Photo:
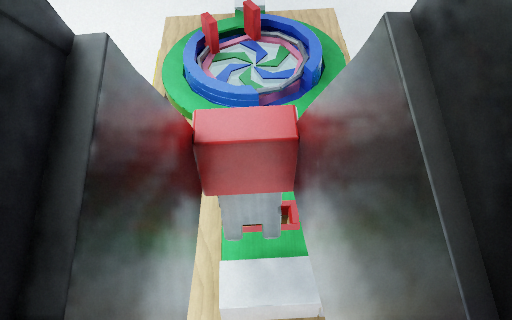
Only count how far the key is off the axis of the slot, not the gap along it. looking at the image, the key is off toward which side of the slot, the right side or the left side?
the left side
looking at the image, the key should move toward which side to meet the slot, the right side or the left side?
the right side
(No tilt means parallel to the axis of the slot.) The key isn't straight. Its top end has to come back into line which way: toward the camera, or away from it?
away
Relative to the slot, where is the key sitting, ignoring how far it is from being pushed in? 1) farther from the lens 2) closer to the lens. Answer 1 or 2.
2
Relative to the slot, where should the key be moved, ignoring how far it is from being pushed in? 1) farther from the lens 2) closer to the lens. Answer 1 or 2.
1
